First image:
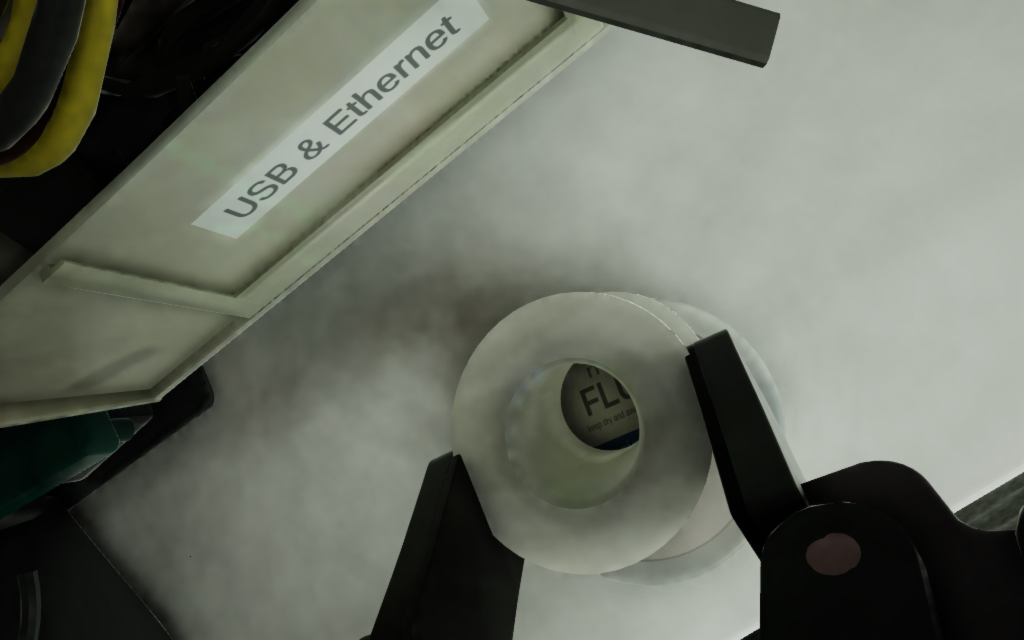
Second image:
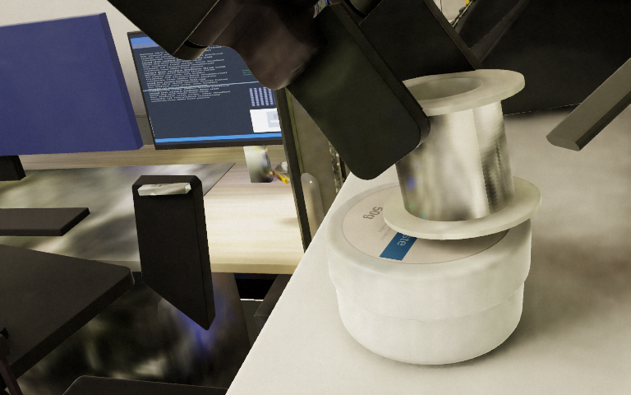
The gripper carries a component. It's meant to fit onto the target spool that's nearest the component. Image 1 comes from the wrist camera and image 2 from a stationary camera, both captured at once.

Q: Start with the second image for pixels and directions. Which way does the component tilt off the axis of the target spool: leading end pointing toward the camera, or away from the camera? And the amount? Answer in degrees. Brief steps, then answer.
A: If it were straight, the component would be seen about 63° from end-on
It's seen about 68° from end-on
Its tail end leans 68 - 63 = 5° away from the camera, so its leading end points toward the camera
Final answer: Toward, 5°

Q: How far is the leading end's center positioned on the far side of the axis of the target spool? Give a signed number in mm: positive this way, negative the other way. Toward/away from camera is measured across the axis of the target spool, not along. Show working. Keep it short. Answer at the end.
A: Leading end at (459, 205), target spool at (424, 217)
Gap along the axis ≈ 4.0 mm
Pushed straight on, it lands at (460, 218)
Its miss has a component of 3.0 px toward the camera
Scale that way ≈ 1.69 px/mm
Offset = 3.0 / 1.69 = 1.8 mm
Final answer: -1.8

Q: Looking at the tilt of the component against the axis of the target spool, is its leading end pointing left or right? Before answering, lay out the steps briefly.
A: Leading end at (459, 205)
30 mm back along its center line: (443, 97)
If it were straight, that would be at (452, 99)
The difference has a component of 8.2 px left
At about 4.02 px/mm, that's 8.2 / 4.02 = 2.0 mm
Its tail end leans asin(2.0 / 30) = 4° that way, so its leading end points right
Final answer: Right
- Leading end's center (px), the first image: (608, 398)
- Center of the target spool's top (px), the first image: (638, 438)
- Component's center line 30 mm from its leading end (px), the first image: (570, 424)
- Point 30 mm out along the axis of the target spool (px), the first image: (613, 454)
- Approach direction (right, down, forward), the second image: [0.15, 0.89, 0.42]
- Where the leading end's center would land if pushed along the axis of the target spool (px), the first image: (612, 398)

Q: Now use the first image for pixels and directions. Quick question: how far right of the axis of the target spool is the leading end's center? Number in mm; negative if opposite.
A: -5.5

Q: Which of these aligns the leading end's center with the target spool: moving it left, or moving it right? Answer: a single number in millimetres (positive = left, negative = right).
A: -5.5

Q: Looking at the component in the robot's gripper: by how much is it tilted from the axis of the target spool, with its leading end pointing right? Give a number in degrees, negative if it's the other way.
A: +1

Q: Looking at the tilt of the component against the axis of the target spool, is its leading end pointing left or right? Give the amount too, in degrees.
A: Right, 1°

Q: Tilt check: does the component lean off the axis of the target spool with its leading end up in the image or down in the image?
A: Up
